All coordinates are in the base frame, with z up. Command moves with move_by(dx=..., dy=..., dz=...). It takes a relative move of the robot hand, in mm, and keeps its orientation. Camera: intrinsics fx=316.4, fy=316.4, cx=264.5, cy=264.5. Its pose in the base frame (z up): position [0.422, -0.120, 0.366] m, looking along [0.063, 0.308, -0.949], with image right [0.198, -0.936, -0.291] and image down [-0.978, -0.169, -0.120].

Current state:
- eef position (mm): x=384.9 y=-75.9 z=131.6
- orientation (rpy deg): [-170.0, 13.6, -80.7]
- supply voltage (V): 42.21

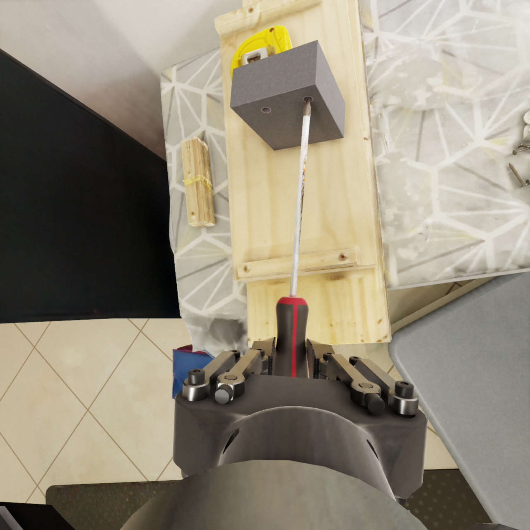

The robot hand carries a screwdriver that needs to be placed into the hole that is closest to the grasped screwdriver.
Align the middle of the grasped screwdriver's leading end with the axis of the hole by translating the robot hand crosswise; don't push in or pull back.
move_by(dx=0.0, dy=0.1, dz=-0.4)
